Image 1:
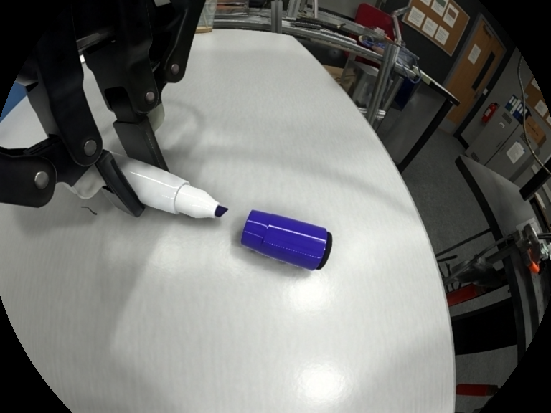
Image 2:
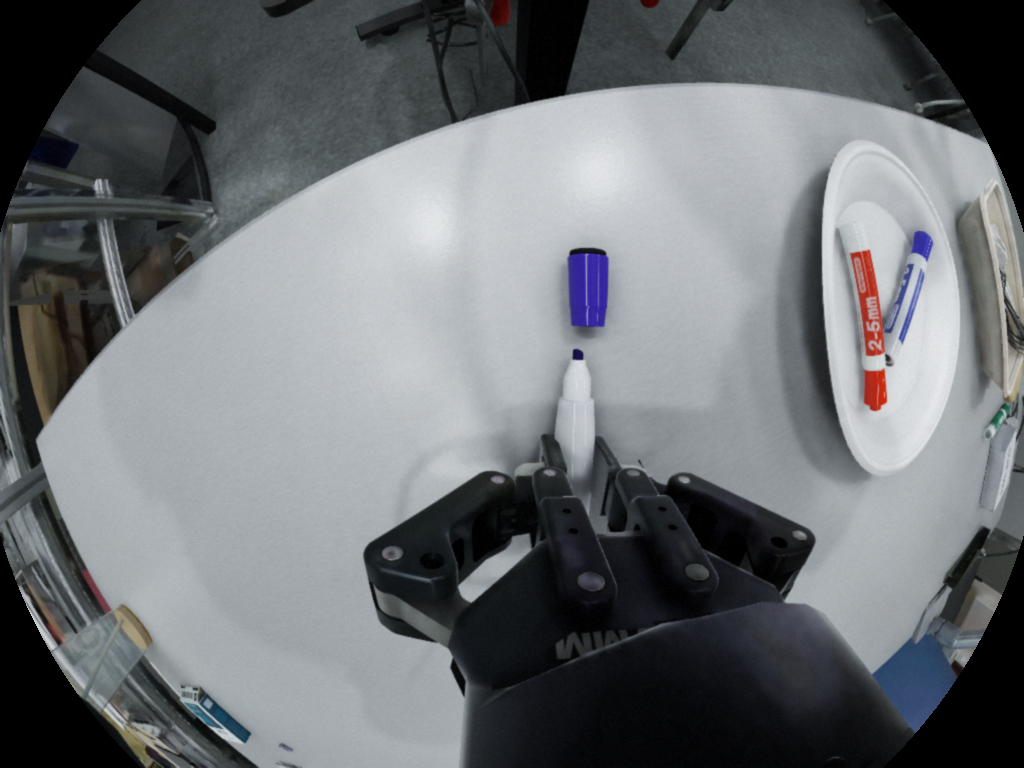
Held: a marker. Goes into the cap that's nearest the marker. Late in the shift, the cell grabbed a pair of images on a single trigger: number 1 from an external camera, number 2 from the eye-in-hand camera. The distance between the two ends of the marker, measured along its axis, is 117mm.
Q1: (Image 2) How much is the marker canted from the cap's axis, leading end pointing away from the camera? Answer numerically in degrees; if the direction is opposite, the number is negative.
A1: 0.6

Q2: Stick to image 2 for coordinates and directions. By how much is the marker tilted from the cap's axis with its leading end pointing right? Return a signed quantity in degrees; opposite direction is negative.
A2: 0.3
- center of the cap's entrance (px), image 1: (246, 226)
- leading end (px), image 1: (227, 212)
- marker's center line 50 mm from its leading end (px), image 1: (137, 178)
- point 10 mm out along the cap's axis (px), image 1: (222, 218)
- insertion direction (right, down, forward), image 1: [0.95, 0.31, 0.00]
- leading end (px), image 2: (577, 348)
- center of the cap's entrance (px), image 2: (587, 326)
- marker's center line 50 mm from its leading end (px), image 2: (572, 460)
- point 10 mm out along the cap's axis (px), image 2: (587, 349)
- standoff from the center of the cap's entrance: 9.7 mm
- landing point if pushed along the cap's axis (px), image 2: (577, 326)
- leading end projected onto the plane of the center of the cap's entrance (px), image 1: (249, 219)

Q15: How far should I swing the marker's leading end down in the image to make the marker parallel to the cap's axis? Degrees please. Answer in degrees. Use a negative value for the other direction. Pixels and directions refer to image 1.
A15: -0.6
